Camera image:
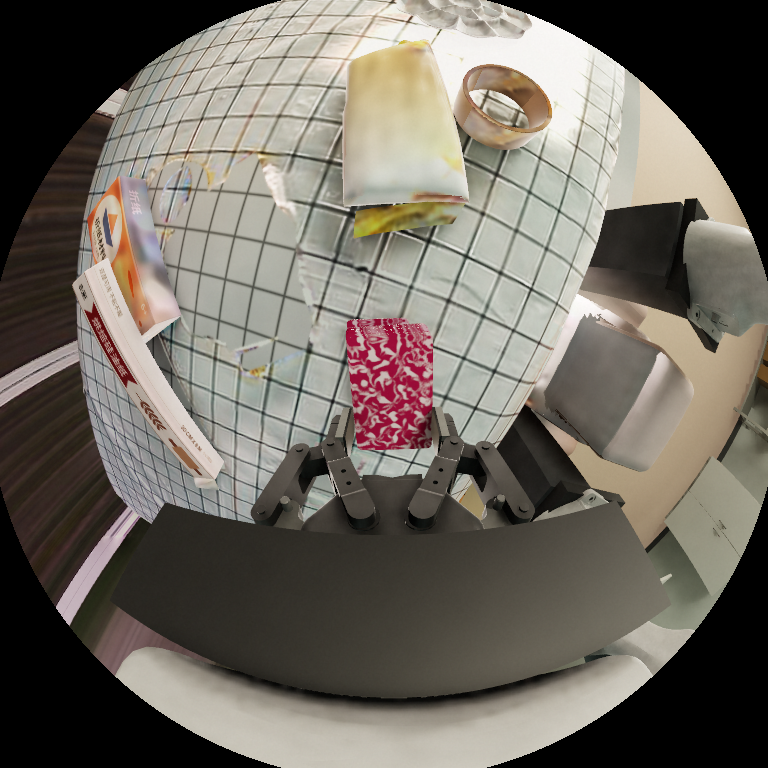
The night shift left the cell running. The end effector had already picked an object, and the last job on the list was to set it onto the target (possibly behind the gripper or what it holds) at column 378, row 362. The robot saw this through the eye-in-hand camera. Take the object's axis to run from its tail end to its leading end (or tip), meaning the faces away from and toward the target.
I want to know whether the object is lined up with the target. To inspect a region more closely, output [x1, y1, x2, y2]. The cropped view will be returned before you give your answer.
[270, 250, 520, 500]
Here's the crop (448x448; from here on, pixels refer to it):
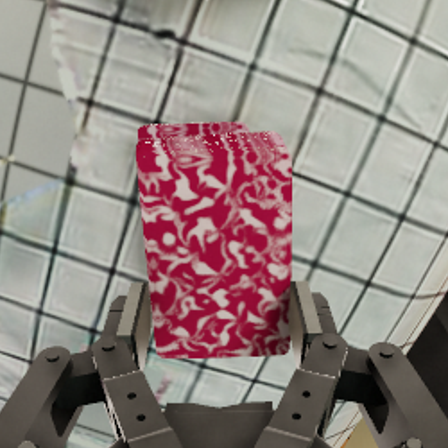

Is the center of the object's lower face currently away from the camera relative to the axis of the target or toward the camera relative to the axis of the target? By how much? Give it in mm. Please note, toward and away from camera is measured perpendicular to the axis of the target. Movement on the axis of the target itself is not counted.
9 mm toward

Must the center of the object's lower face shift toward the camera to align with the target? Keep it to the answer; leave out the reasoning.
No

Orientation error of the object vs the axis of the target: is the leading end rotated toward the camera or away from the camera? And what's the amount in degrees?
7.3 degrees away

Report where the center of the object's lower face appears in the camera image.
(215, 242)

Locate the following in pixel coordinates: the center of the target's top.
(195, 201)

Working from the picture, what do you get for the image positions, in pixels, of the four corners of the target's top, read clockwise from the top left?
(135, 125), (246, 120), (249, 271), (150, 274)

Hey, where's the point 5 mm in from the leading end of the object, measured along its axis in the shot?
(215, 246)

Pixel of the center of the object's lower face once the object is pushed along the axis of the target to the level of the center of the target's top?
(217, 188)
